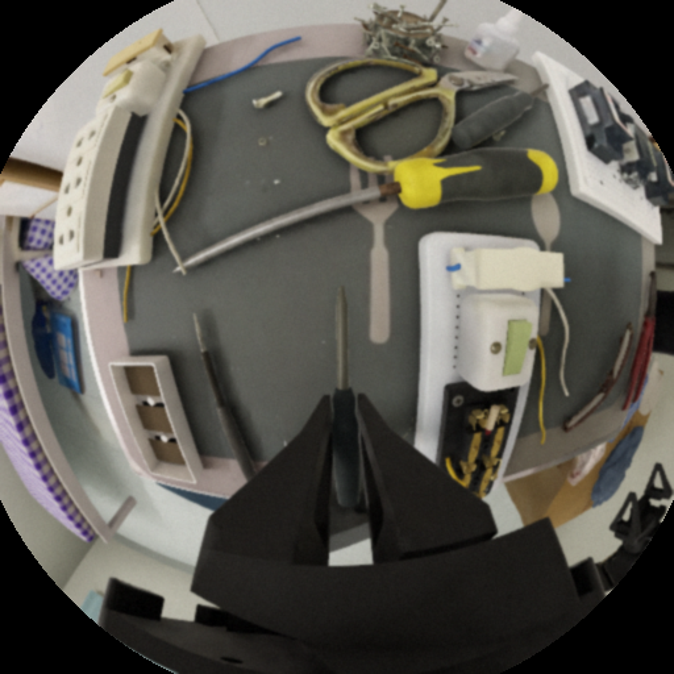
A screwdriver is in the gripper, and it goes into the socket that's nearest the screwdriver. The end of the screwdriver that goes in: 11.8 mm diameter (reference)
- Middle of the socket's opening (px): [362, 503]
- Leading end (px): [348, 503]
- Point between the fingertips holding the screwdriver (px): [344, 404]
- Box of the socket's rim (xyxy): [348, 493, 375, 513]
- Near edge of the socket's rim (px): [362, 513]
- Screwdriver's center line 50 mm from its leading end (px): [345, 418]
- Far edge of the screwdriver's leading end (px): [349, 497]
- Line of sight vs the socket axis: 39°
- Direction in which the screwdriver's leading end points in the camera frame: [0.05, 0.99, 0.10]
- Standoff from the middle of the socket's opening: 0.8 mm
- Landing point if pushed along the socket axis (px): [348, 504]
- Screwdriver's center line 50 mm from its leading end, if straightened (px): [346, 427]
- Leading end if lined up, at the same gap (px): [362, 502]
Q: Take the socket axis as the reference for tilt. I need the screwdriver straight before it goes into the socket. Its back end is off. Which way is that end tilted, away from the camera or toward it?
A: Away from the camera.
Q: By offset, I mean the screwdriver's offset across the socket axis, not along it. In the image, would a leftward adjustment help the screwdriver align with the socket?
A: No
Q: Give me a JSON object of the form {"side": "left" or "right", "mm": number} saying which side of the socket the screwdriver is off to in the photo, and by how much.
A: {"side": "left", "mm": 7.0}
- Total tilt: 9°
